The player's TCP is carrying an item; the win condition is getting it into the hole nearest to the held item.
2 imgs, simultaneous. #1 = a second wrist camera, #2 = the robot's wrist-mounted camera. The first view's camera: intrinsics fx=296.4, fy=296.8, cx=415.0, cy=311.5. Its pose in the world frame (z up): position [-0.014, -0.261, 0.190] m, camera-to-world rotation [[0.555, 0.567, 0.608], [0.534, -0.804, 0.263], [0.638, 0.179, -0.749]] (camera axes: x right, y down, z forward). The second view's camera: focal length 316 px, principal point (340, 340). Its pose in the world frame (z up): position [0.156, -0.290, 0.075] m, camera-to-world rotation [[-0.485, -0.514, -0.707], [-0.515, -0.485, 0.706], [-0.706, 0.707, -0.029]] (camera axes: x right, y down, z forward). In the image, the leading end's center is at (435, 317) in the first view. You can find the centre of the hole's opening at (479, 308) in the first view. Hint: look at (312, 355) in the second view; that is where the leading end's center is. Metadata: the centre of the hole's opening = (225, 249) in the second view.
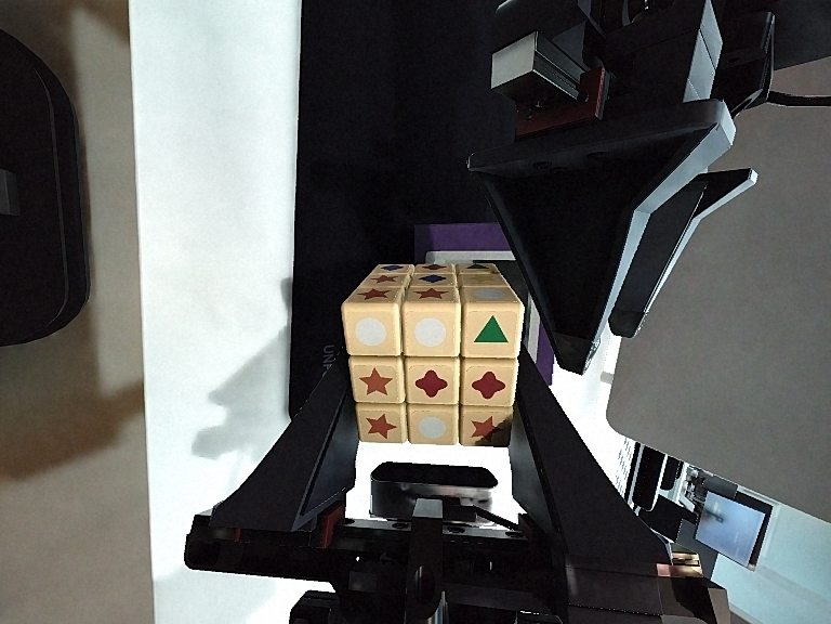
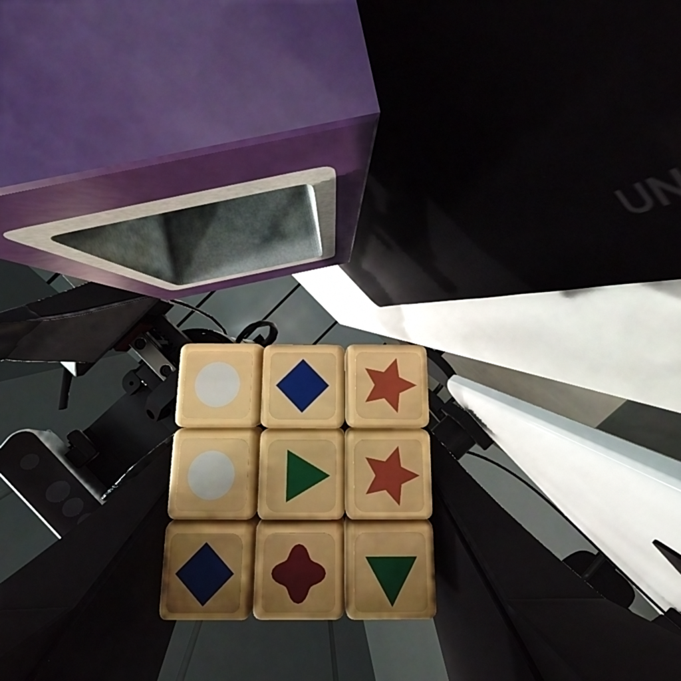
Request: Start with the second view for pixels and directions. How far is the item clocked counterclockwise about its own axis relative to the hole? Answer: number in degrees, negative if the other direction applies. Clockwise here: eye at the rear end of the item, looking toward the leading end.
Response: -0.7
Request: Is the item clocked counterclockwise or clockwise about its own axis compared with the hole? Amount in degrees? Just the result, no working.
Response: 0.7° clockwise
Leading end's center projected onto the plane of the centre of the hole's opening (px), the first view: (449, 303)
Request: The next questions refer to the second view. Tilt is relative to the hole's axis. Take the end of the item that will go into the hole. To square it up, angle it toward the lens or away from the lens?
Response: Toward the lens
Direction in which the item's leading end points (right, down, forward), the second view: [0.00, -0.99, 0.16]
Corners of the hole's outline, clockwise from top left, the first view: (433, 259), (535, 260), (527, 358), (433, 349)
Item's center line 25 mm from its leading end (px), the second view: (311, 436)
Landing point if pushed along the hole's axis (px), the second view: (287, 239)
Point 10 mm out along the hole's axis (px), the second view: (232, 281)
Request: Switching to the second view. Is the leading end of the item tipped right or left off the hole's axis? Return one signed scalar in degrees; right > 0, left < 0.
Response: 13.5
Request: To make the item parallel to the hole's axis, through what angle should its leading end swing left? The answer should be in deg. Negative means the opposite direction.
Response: 13.5
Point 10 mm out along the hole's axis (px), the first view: (478, 312)
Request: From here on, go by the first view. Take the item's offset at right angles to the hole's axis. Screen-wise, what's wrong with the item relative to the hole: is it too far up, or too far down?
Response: It's too far up on the screen.
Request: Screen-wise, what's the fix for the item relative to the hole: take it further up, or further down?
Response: Take it further down on the screen.
